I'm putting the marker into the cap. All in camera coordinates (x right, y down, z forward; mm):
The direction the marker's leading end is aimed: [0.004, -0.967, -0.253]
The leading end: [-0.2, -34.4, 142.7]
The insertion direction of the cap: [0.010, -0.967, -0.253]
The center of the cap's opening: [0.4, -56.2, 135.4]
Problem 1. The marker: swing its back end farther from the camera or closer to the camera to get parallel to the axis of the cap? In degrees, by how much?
0 degrees
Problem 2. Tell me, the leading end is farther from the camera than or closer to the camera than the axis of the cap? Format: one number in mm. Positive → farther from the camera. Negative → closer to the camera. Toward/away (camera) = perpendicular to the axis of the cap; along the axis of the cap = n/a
1.5
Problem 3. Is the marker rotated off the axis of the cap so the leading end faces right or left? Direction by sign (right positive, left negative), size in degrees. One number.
0
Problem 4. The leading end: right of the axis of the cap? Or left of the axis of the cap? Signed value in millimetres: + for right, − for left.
-0.4
